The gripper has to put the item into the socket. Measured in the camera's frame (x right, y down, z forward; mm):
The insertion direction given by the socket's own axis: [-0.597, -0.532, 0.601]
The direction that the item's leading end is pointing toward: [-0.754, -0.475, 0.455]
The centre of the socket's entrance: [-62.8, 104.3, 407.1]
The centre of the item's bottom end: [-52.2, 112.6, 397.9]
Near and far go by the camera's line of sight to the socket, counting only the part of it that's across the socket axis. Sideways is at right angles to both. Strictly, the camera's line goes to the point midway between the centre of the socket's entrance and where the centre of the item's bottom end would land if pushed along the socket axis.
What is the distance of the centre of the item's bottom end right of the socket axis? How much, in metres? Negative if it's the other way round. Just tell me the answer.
+0.0011
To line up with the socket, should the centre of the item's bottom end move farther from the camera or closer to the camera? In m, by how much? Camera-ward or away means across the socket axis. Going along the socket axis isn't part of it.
Closer, 0.0004 m
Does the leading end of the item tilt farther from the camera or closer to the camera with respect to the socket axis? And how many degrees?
Closer, 6.2°
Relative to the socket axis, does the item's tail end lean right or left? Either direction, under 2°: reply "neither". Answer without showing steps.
Right
